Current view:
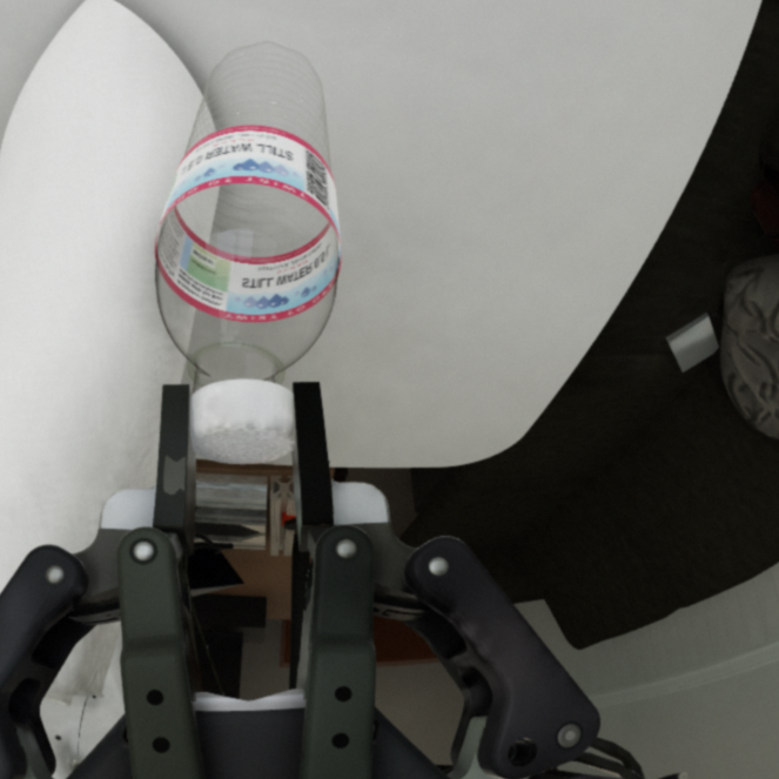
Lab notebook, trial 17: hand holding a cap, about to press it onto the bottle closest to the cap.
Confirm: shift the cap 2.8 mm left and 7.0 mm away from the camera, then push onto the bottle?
Not yet. Tilt the cap's tail end 5.1 degrees left and 4.9 degrees toward the camera, pivoting on its leading end. Then make that move, and guide it straight on.
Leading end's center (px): [243, 404]
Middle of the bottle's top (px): [232, 403]
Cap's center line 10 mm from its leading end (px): [243, 440]
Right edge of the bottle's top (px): [273, 407]
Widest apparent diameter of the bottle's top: 82 px
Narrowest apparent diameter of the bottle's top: 43 px
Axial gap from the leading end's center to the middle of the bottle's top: 4.4 mm
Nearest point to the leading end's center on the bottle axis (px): [231, 417]
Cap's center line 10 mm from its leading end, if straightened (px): [240, 438]
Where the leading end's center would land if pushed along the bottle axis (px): [244, 390]
